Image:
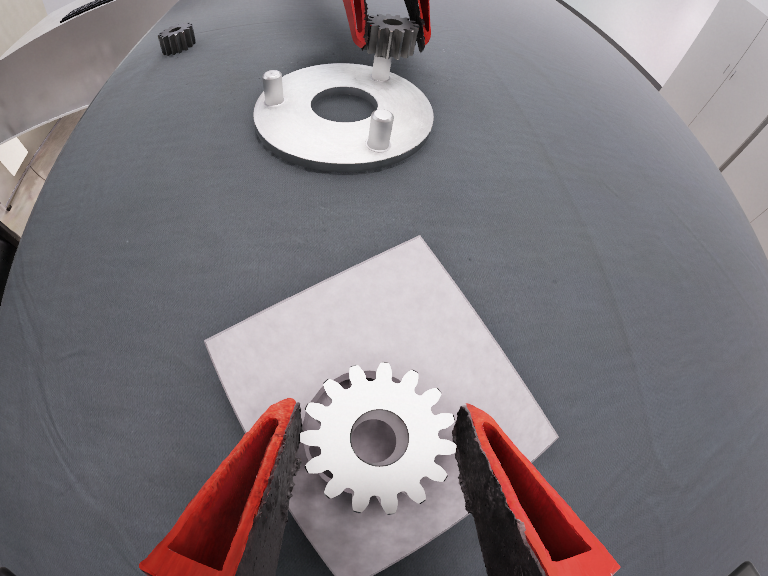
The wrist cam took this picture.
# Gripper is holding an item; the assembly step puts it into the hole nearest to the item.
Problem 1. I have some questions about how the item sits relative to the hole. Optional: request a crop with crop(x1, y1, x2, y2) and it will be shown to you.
crop(260, 300, 490, 530)
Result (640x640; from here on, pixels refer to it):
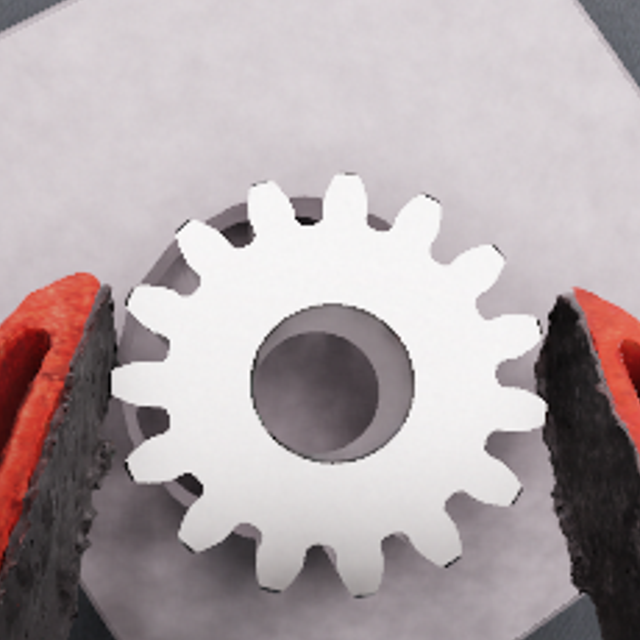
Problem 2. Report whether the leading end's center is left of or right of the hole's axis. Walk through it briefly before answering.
Leading end at (316, 392), hole at (297, 369)
Gap along the axis ≈ 5.6 mm
Pushed straight in, it lands at (312, 392)
Its miss has a component of 15.3 px right
Scale that way ≈ 7.95 px/mm
Offset = 15.3 / 7.95 = 1.9 mm
=> right
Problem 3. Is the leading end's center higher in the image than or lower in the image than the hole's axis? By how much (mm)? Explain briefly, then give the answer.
Leading end at (316, 392), hole at (297, 369)
Gap along the axis ≈ 5.6 mm
Pushed straight in, it lands at (312, 392)
Its miss has a component of 22.6 px down in the image
Scale that way ≈ 7.73 px/mm
Offset = 22.6 / 7.73 = 2.9 mm
=> 2.9 mm lower
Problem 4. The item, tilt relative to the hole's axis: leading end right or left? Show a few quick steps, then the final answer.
Leading end at (316, 392)
20 mm back along its center line: (328, 385)
If it were straight, that would be at (336, 394)
The difference has a component of 7.2 px left
At about 10.01 px/mm, that's 7.2 / 10.01 = 0.7 mm
Its tail end leans asin(0.7 / 20) = 2° that way, so its leading end points right
=> right
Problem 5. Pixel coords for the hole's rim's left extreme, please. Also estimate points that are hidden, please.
(115, 361)
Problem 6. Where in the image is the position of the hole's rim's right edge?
(473, 367)
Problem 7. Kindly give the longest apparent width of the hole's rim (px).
355
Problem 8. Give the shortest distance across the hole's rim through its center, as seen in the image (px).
342
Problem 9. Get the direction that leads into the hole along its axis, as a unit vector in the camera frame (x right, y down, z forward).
[-0.13, 0.42, 0.90]
